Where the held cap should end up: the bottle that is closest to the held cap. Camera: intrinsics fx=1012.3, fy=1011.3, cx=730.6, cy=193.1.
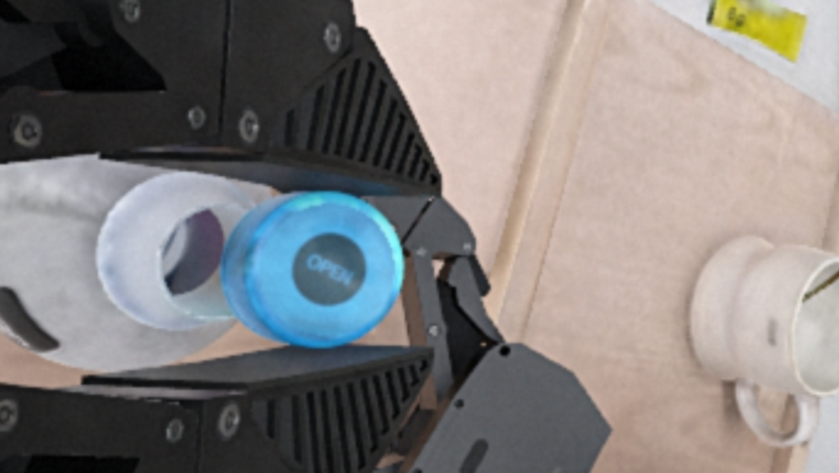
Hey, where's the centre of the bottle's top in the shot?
x=219, y=260
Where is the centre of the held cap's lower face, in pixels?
x=301, y=267
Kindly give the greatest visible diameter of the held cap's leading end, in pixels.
158 px
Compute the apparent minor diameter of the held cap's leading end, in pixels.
150 px
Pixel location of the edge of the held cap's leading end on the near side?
x=223, y=245
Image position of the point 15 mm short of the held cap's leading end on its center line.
x=326, y=269
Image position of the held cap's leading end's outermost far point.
x=373, y=287
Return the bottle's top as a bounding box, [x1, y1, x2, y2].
[152, 198, 281, 322]
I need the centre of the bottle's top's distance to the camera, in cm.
22.7 cm
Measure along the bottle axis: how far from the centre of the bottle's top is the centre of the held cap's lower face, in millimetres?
7.6 mm
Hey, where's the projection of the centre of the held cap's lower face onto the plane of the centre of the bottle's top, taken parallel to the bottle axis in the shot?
x=284, y=262
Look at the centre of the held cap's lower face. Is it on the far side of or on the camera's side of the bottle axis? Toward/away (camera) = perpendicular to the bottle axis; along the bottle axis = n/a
far side
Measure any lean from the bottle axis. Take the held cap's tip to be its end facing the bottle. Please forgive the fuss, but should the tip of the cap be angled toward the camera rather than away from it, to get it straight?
Yes
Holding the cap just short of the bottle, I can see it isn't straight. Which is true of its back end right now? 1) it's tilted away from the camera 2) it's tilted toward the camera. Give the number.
2
